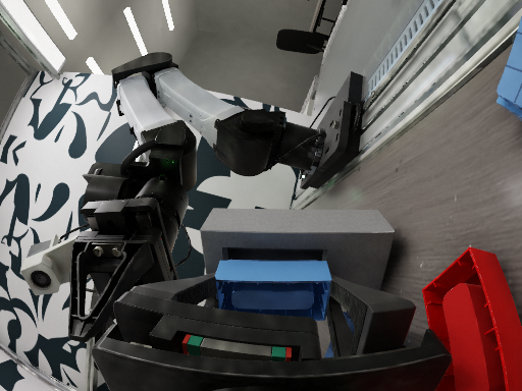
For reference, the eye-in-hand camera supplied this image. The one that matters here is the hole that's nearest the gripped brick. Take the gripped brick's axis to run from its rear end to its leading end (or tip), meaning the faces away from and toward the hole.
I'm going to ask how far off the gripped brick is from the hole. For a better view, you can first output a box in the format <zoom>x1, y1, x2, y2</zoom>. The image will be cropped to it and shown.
<zoom>190, 180, 370, 360</zoom>
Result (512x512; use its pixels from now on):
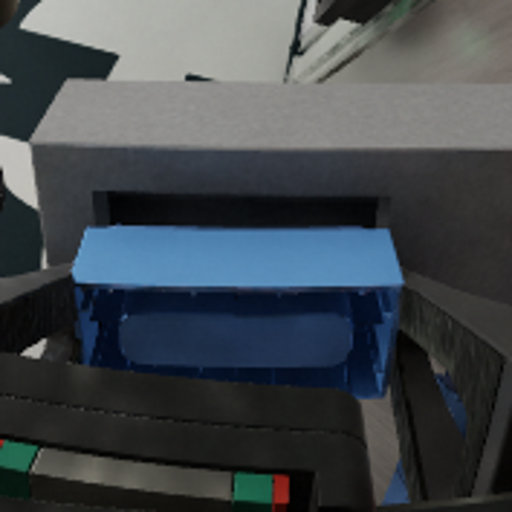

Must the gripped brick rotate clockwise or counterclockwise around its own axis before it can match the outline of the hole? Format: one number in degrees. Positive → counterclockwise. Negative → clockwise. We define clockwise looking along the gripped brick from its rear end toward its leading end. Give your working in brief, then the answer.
Across its leading end, its midline runs from (108, 271) to (367, 273)
Matched to the hole, that would run from (108, 270) to (367, 273)
So it's rolled about 0°
Answer: 0

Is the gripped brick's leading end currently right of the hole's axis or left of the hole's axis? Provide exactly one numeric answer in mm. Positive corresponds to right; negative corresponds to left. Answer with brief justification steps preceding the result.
Leading end at (237, 274), hole at (240, 257)
Gap along the axis ≈ 3.6 mm
Pushed straight in, it lands at (238, 265)
Its miss has a component of 1.9 px left
Scale that way ≈ 4.39 px/mm
Offset = 1.9 / 4.39 = 0.4 mm
Answer: -0.4

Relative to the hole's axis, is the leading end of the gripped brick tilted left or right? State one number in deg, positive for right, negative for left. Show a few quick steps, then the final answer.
Leading end at (237, 274)
20 mm back along its center line: (235, 333)
If it were straight, that would be at (234, 334)
The difference has a component of 1.7 px right
At about 4.95 px/mm, that's 1.7 / 4.95 = 0.3 mm
Its rear end leans asin(0.3 / 20) = 1° that way, so its leading end points left
Answer: -1

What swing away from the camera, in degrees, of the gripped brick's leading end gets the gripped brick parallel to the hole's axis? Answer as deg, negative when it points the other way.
-1
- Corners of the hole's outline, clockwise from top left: (91, 190), (392, 195), (376, 312), (104, 306)
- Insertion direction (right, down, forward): [0.07, -0.35, 0.94]
